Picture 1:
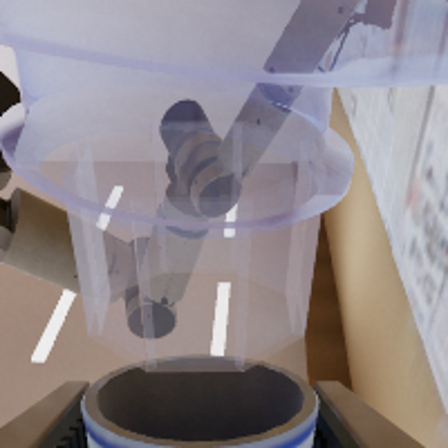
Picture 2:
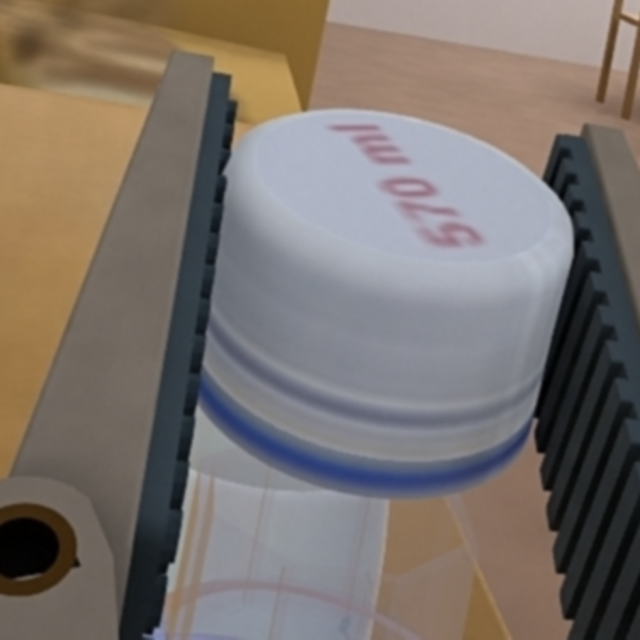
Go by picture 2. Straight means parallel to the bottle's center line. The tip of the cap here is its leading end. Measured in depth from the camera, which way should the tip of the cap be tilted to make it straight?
Toward the camera
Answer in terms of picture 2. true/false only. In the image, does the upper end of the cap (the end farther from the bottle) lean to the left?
false
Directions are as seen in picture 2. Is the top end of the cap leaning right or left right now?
Right
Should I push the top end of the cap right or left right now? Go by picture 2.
Left
